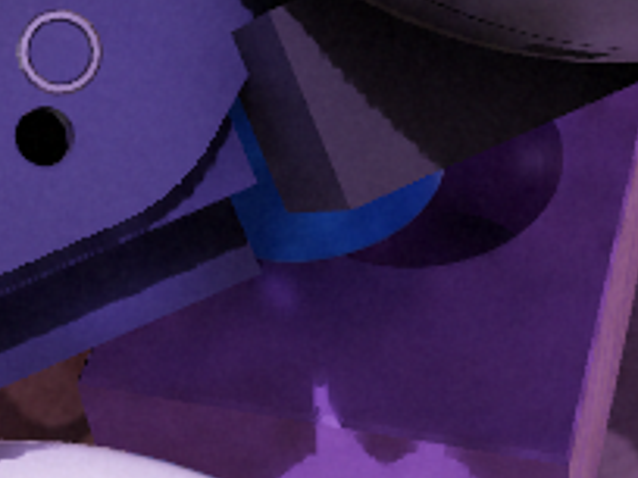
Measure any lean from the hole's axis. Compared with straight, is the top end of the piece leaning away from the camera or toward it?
Away
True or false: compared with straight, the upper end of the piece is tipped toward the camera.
False
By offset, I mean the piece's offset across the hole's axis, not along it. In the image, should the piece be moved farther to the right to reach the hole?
Yes
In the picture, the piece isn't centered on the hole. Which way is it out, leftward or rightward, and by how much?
Leftward, 11 mm
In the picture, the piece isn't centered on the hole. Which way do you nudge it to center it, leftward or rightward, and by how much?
Rightward, 11 mm
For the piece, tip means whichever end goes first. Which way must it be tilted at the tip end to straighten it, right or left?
left
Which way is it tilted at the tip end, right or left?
right
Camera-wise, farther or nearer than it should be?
Nearer
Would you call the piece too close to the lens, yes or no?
Yes
